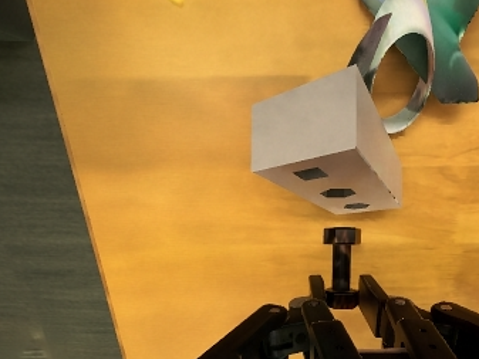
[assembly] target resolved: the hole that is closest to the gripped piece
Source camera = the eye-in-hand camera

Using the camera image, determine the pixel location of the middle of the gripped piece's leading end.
(342,227)

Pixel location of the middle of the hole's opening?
(338,193)

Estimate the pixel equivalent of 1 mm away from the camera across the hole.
0.4

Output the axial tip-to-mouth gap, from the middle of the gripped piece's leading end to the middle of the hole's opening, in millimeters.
22.9 mm

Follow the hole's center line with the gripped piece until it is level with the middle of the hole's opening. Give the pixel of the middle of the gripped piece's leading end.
(342,189)

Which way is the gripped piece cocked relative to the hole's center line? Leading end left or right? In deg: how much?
Right, 1°

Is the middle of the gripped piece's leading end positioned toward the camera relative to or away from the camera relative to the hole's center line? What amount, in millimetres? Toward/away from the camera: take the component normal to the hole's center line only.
Can't tell exactly from this view: somewhere between 11.0 mm toward and 3.0 mm away. A closer look or another angle would help.
